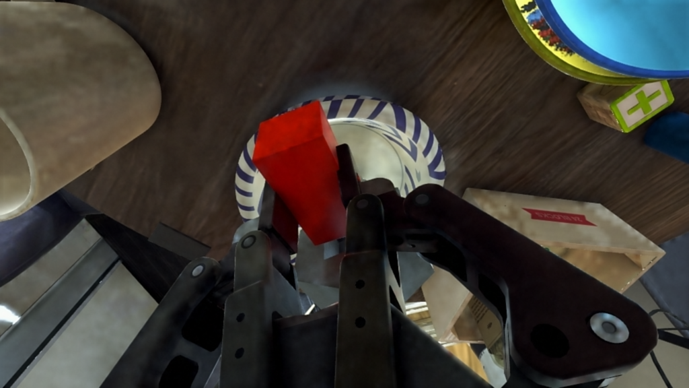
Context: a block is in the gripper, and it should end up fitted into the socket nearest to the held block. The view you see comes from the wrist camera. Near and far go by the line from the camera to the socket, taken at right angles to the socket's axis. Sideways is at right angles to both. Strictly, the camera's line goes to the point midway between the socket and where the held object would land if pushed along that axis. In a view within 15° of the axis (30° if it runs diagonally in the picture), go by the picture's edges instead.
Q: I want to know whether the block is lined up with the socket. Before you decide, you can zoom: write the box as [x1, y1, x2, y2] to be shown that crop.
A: [220, 70, 450, 300]
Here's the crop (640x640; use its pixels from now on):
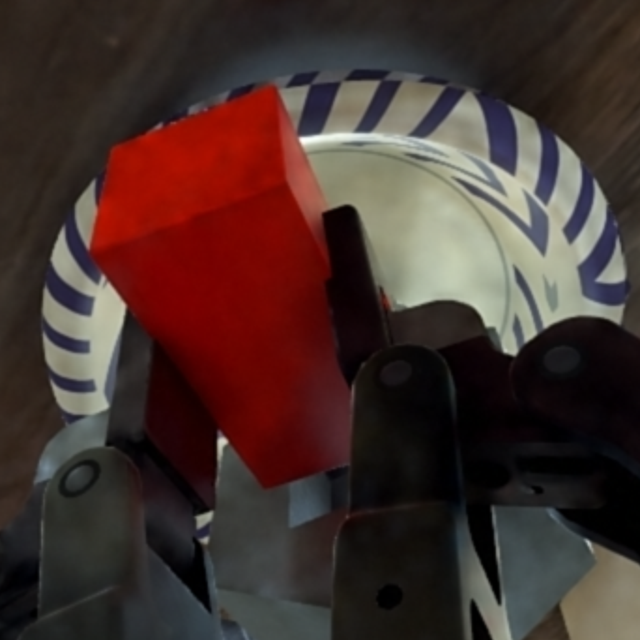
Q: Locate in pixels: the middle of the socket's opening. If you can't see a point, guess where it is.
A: (354, 447)
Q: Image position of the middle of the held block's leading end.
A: (328, 411)
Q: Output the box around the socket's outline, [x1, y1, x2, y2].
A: [286, 374, 431, 529]
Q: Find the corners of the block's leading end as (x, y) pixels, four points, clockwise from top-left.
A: (258, 381), (389, 338), (412, 447), (261, 493)
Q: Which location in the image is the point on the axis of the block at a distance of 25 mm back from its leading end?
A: (279, 325)
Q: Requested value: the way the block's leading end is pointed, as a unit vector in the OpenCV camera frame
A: [0.33, 0.67, 0.67]
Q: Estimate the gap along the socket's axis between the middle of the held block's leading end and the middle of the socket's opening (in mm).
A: 9
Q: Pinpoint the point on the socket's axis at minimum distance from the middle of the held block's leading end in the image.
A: (332, 415)
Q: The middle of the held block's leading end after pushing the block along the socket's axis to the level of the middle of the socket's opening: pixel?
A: (351, 443)
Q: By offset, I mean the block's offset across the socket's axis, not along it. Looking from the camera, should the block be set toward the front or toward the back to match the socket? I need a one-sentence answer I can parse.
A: It should be set toward the front.
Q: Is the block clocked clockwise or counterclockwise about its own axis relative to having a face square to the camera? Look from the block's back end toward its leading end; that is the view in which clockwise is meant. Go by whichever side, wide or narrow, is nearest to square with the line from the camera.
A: Clockwise
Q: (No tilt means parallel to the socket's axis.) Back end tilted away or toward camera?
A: toward
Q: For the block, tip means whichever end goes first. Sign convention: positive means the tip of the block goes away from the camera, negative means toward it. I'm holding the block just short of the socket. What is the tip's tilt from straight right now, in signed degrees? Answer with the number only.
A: 13
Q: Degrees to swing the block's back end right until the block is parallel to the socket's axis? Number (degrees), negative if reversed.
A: -4
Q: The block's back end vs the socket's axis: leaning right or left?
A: Right
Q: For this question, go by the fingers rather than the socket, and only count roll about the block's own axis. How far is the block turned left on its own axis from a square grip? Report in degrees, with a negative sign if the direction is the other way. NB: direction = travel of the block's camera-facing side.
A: 1
